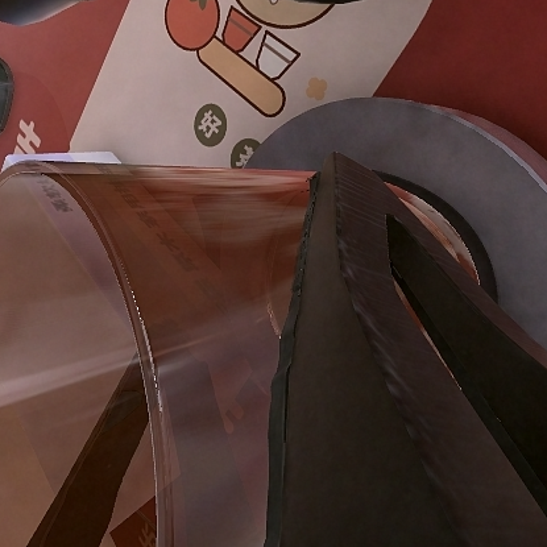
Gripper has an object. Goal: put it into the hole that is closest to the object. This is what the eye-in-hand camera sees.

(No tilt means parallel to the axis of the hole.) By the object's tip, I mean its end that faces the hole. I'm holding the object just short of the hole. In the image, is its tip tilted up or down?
Down
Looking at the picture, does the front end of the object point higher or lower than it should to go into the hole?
lower
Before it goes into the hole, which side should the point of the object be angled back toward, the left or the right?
It should be angled back toward the left.
